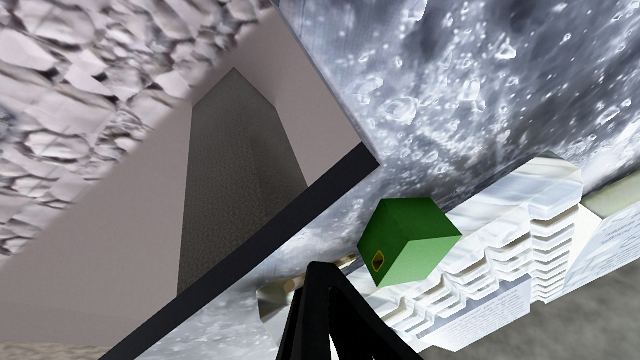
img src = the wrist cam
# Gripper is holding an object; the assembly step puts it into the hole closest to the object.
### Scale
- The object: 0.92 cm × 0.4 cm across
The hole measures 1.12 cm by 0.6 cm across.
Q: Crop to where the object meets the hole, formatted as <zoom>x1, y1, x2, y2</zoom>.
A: <zoom>290, 180, 390, 280</zoom>
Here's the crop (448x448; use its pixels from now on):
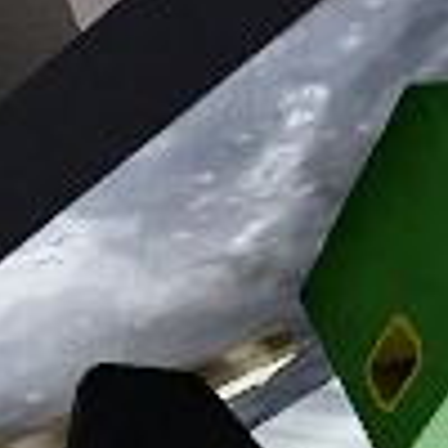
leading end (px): (271, 353)
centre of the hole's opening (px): (392, 363)
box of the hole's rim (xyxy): [370, 323, 416, 403]
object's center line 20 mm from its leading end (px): (161, 401)
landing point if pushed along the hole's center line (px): (363, 341)
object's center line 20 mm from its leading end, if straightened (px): (123, 371)
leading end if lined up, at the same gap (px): (297, 376)
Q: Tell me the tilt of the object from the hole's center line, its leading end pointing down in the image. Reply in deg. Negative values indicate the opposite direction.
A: -11
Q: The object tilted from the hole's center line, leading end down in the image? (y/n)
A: no
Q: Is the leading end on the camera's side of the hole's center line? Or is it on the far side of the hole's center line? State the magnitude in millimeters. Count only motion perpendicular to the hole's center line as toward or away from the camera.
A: 5.9 mm to the far side
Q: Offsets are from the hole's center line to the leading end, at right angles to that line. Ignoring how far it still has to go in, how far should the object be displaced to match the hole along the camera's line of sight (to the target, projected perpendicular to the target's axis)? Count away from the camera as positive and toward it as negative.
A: -5.9 mm
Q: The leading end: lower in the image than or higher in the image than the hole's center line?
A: higher
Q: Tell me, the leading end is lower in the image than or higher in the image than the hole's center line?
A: higher
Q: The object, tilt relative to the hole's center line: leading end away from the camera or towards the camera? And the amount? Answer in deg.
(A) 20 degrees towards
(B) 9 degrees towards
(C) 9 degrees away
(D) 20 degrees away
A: D
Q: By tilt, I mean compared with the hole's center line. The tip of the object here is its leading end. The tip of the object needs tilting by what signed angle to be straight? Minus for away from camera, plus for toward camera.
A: +20°
